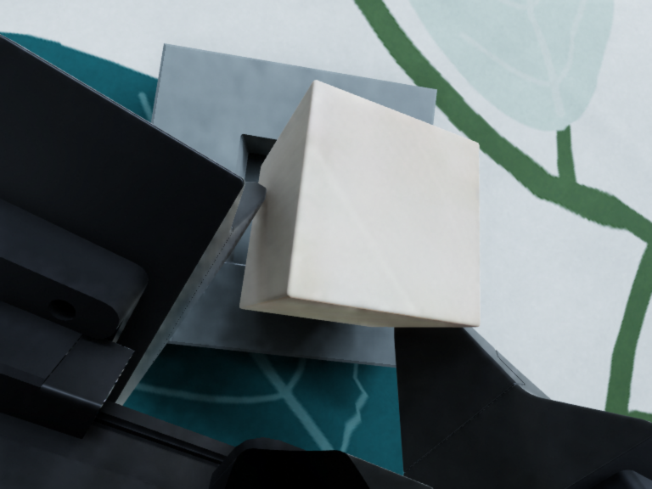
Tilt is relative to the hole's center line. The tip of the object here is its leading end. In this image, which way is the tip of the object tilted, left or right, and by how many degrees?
Left, 18 degrees
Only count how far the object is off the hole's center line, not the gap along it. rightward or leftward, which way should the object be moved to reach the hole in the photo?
leftward
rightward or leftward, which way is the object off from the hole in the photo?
rightward
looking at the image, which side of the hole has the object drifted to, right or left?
right
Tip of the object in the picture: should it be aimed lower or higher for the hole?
higher
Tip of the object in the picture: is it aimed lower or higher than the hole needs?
lower
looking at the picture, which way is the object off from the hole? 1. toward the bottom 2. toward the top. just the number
1
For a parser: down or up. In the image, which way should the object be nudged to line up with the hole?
up
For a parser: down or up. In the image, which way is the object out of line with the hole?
down
